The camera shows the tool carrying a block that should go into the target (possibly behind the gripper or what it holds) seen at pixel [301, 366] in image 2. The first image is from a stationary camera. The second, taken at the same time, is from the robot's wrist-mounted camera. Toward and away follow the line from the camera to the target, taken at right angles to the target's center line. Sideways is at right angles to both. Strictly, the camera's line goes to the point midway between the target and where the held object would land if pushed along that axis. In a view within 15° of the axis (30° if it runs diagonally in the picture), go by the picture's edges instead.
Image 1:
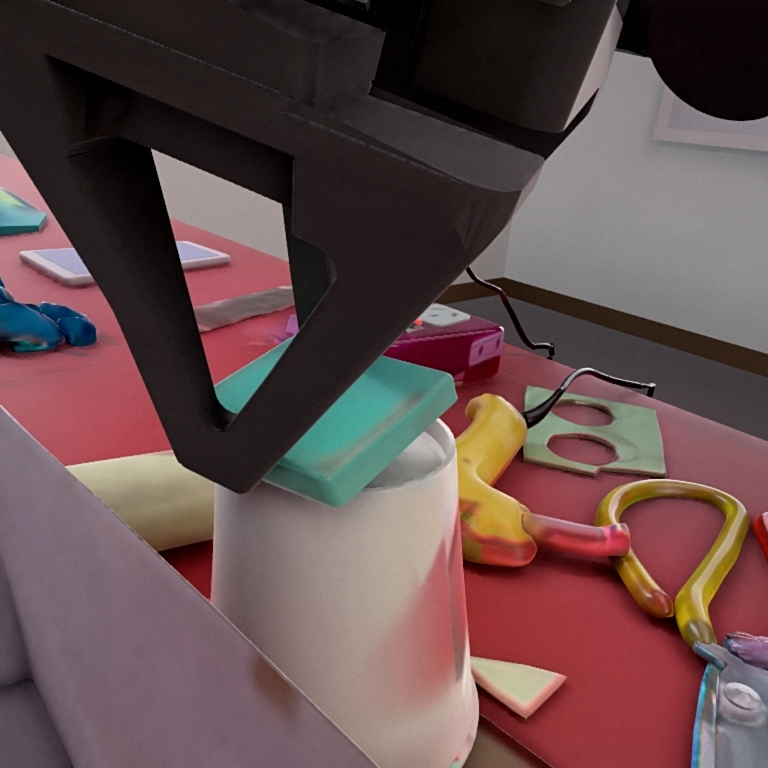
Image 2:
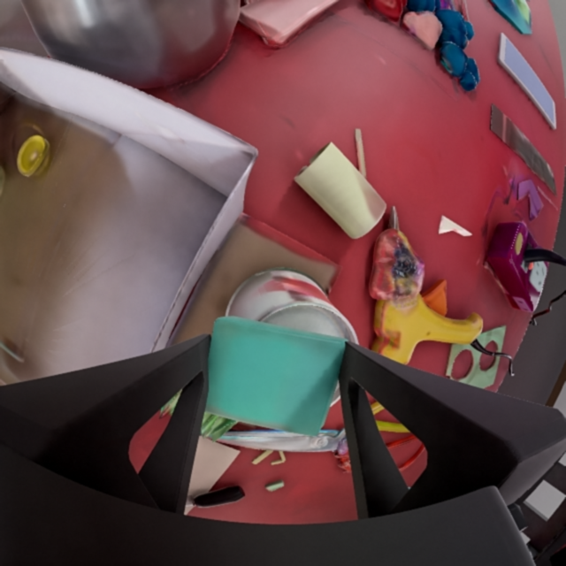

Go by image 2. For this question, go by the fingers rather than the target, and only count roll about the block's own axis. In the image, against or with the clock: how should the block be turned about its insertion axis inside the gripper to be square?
against the clock

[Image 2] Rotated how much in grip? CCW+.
-9°

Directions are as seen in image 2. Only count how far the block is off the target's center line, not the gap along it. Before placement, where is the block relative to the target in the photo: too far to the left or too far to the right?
It's too far to the left.

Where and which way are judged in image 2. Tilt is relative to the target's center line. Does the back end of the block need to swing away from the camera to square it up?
Yes

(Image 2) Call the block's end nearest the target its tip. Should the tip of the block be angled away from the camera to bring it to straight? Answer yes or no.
no

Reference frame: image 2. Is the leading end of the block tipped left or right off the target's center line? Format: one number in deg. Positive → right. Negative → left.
8

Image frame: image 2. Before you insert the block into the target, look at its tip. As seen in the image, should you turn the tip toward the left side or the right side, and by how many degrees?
The left side, 8 degrees
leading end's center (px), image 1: [325, 422]
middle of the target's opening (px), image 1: [339, 430]
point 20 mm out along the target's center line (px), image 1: [344, 347]
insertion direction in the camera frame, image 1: [-0.08, 0.92, 0.37]
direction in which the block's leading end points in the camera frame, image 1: [-0.02, 0.86, 0.51]
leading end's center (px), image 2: [278, 376]
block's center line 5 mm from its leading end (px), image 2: [278, 382]
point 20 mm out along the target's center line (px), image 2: [315, 388]
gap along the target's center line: 6.8 mm
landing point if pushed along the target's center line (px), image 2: [275, 369]
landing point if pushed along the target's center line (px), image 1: [324, 451]
